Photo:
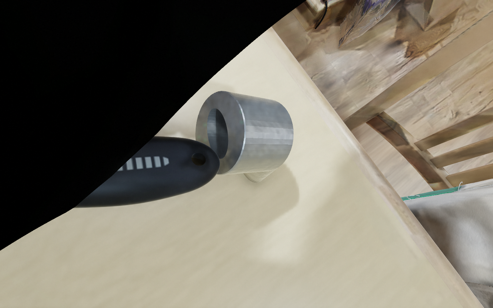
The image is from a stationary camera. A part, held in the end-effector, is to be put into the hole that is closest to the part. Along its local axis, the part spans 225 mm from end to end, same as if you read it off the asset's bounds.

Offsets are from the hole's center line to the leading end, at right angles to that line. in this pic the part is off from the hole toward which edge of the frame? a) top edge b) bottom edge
b
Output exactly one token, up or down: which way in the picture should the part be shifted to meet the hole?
up
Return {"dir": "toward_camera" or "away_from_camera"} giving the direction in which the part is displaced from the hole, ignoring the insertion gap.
{"dir": "toward_camera"}
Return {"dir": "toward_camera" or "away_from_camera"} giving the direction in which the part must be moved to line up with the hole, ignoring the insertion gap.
{"dir": "away_from_camera"}
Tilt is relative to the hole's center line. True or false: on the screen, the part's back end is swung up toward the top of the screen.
False
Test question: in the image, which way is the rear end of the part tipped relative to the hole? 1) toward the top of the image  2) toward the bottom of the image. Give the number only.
2
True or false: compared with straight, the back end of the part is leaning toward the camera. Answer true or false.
false
